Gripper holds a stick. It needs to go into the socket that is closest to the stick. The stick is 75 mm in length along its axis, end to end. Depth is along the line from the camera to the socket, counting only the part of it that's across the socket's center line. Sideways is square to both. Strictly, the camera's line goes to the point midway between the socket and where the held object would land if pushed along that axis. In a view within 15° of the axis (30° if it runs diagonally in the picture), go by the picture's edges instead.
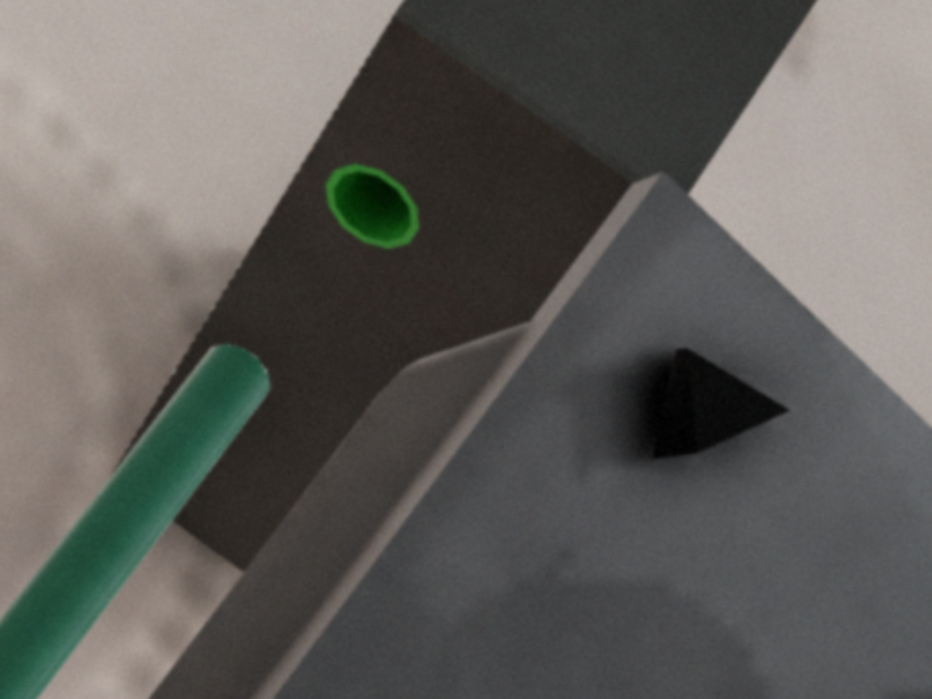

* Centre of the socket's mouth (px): [372, 206]
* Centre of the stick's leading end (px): [240, 368]
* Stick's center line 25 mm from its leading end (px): [50, 617]
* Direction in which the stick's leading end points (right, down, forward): [0.52, -0.63, 0.58]
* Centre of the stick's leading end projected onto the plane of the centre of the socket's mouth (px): [354, 221]

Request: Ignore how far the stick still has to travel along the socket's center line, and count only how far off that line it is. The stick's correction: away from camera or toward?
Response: Toward the camera.

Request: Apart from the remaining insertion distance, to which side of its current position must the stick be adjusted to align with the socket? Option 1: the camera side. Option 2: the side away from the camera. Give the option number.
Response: 1
